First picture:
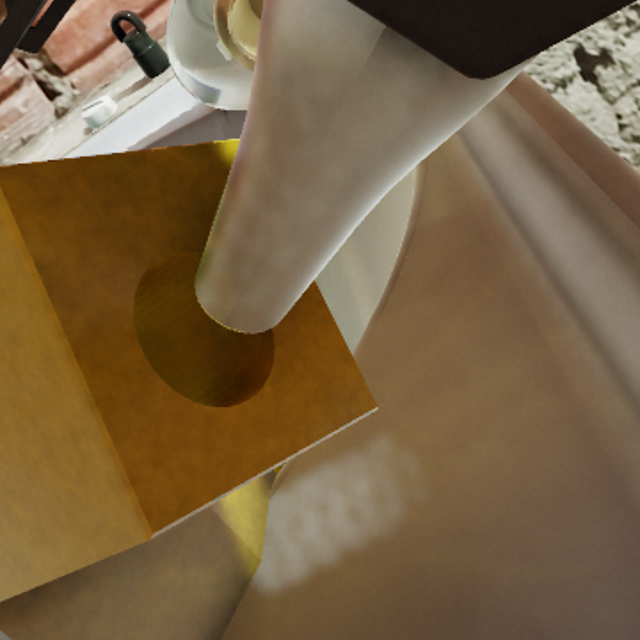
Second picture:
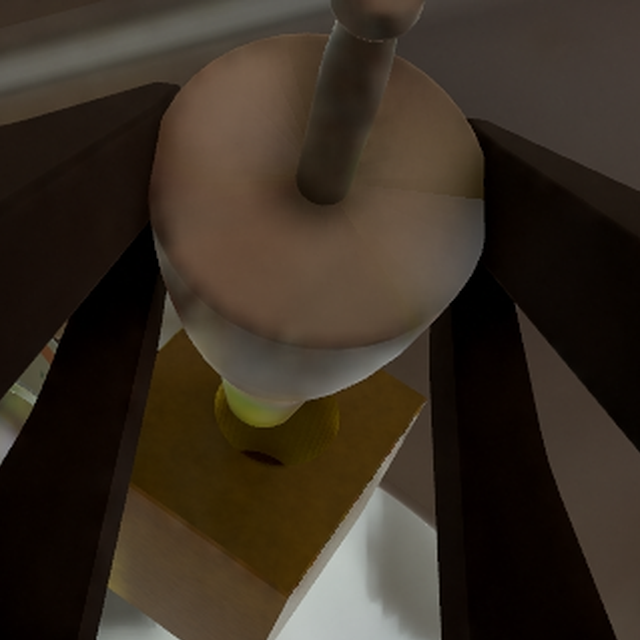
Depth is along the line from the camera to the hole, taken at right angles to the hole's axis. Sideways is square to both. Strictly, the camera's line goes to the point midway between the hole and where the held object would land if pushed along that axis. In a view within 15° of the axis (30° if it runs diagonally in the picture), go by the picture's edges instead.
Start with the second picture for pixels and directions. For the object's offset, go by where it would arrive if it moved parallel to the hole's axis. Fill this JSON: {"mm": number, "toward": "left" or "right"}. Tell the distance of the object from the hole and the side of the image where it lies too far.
{"mm": 3.2, "toward": "left"}
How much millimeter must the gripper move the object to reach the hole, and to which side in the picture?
3.2 mm to the right
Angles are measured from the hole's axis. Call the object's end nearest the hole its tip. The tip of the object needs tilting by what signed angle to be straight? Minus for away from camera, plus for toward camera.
+19°
